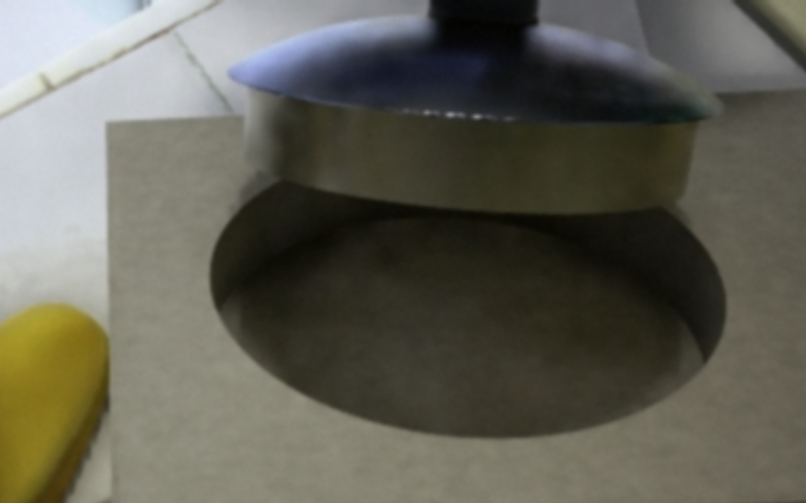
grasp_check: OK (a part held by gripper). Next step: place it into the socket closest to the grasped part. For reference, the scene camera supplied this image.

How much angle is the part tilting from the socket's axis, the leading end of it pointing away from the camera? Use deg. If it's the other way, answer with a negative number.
-21

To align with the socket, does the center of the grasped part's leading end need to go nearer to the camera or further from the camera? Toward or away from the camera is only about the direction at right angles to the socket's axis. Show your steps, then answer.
Leading end at [458, 168], socket at [461, 273]
Gap along the axis ≈ 13.3 mm
Pushed straight in, it lands at [450, 239]
Its miss has a component of 32.1 px further from the camera
Scale that way ≈ 3.52 px/mm
Offset = 32.1 / 3.52 = 9.1 mm
Answer: nearer

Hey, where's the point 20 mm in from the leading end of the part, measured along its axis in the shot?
[474, 36]

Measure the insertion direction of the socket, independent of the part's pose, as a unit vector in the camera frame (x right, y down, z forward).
[0.04, 0.76, 0.65]

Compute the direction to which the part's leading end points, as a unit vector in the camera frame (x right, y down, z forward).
[-0.05, 0.94, 0.34]

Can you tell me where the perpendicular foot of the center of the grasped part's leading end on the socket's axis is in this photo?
[470, 200]

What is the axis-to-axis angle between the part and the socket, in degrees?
21 degrees
